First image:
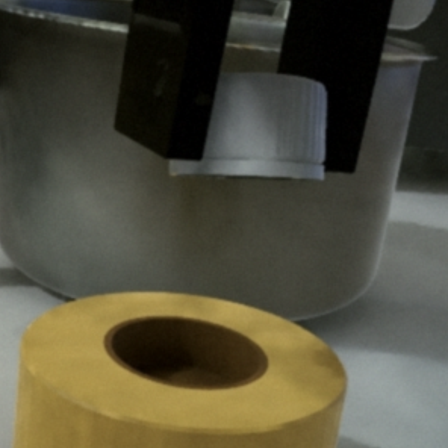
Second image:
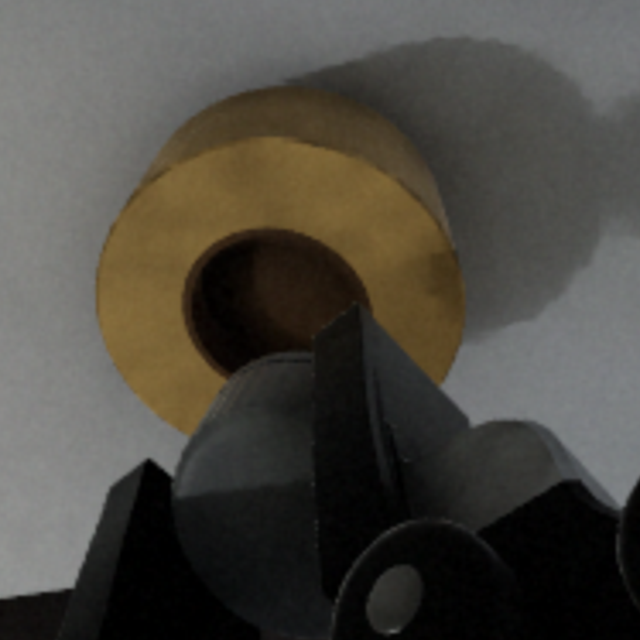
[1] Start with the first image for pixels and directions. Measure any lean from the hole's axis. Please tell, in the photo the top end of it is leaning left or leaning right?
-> left
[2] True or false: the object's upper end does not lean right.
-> true
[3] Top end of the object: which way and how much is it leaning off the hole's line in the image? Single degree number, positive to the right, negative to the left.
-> -5°
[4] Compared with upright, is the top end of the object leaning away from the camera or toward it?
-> away
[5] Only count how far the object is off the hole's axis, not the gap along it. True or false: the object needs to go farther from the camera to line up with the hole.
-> True
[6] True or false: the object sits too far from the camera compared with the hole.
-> False
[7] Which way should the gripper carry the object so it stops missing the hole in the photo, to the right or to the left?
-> It should carry it to the left.
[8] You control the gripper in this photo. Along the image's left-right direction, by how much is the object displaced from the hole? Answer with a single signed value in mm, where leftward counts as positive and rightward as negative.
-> -7 mm
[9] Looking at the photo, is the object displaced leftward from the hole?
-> No
